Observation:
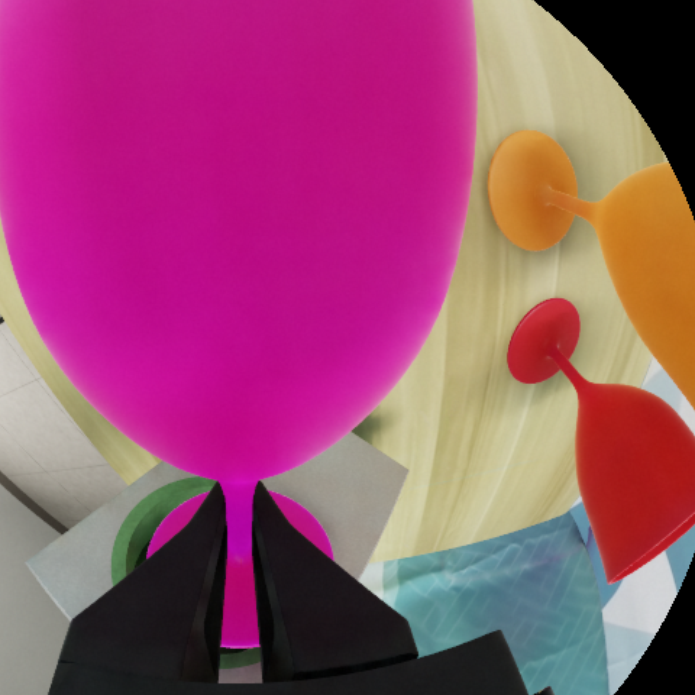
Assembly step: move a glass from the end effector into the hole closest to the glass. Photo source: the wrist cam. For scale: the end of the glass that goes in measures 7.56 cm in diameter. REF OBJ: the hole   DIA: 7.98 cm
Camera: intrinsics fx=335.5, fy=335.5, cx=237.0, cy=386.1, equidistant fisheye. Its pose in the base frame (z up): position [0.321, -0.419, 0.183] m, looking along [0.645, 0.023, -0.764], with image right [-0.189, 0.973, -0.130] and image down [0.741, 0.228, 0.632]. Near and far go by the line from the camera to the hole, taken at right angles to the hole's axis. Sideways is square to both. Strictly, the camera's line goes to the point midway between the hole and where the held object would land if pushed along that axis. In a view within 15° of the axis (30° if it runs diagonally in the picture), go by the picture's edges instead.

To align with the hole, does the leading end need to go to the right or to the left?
left
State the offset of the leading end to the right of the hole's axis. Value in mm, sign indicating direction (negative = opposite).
6
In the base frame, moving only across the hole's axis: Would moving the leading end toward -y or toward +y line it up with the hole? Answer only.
-y
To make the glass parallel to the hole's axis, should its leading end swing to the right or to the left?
left
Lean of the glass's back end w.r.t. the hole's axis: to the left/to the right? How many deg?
14 degrees left
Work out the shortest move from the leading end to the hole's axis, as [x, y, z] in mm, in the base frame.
[0.0, -6.6, -0.3]
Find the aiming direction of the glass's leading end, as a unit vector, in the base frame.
[0.97, 0.22, 0.10]
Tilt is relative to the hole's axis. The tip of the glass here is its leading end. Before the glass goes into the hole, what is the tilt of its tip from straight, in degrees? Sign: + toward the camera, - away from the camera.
+2°
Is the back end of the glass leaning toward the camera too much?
No
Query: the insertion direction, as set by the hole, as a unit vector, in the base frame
[1.00, 0.00, 0.00]
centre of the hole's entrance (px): [220, 563]
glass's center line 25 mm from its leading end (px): [239, 527]
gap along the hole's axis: 11 mm
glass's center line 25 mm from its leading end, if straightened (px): [254, 536]
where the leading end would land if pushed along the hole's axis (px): [235, 567]
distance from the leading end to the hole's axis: 7 mm
